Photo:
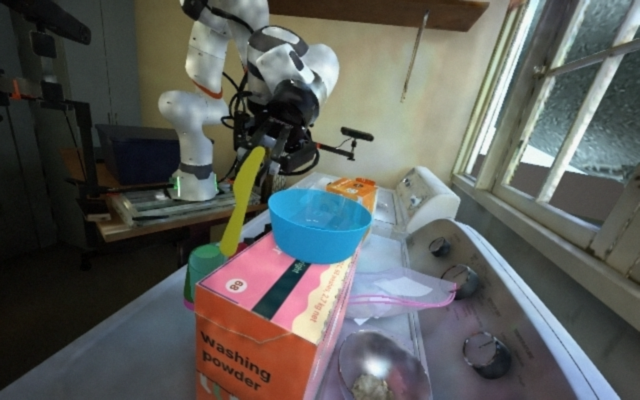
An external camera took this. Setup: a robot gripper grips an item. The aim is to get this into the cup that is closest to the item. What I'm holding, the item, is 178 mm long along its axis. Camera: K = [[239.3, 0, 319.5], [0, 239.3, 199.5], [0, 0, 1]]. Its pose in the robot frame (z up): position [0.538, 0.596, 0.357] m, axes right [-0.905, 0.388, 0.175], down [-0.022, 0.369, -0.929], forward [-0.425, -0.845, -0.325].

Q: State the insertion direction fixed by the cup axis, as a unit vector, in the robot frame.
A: [0.00, 0.00, -1.00]
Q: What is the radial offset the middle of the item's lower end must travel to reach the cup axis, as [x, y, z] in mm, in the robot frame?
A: [7.6, -1.1, 0.0]
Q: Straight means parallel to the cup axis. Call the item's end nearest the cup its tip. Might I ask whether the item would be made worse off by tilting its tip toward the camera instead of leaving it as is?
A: No
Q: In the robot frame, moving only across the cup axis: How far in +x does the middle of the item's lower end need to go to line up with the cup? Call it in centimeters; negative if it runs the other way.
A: +0.76
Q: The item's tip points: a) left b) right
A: a
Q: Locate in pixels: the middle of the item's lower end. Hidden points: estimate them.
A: [226, 256]
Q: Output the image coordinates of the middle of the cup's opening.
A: [221, 257]
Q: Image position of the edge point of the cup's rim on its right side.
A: [250, 256]
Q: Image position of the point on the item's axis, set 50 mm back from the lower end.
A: [234, 229]
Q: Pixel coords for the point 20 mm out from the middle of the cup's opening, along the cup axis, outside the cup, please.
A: [222, 245]
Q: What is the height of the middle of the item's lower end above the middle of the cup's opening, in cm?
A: 0.20 cm
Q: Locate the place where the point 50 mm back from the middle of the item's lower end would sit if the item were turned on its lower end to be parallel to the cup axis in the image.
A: [228, 226]
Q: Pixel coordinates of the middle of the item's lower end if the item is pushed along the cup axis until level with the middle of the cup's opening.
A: [226, 257]
